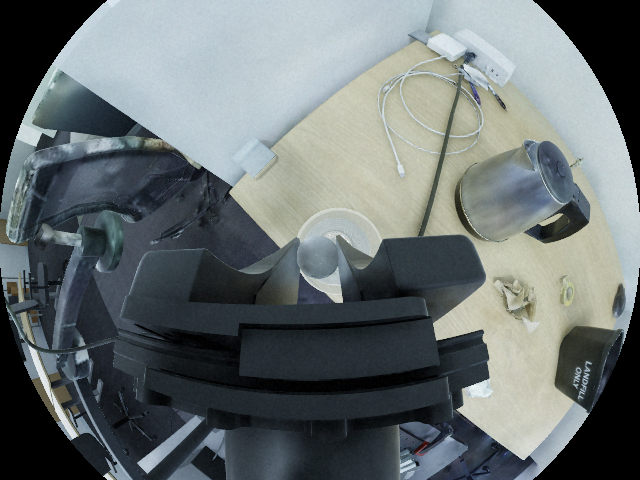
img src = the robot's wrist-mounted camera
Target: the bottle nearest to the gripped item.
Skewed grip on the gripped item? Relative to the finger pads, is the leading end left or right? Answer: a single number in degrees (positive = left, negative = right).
0
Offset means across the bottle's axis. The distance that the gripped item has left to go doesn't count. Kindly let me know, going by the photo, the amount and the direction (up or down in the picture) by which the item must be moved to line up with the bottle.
Up, 6 mm
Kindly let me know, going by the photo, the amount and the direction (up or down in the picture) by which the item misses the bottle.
Down, 6 mm
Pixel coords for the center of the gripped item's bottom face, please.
[318, 257]
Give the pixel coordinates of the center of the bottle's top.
[334, 248]
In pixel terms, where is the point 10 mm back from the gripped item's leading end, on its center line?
[317, 256]
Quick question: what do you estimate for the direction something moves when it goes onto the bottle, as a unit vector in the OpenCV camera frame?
[0.11, 0.09, 0.99]
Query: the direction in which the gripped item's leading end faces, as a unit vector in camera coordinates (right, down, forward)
[0.05, 0.14, 0.99]
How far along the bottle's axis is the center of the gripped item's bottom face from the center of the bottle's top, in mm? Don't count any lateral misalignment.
Unclear from nearly end-on: roughly 0 to 11 mm. A side view would help.
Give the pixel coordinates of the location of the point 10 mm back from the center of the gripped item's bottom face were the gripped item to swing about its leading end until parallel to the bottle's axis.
[316, 257]
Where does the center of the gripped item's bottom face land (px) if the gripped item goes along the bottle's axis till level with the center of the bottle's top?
[319, 257]
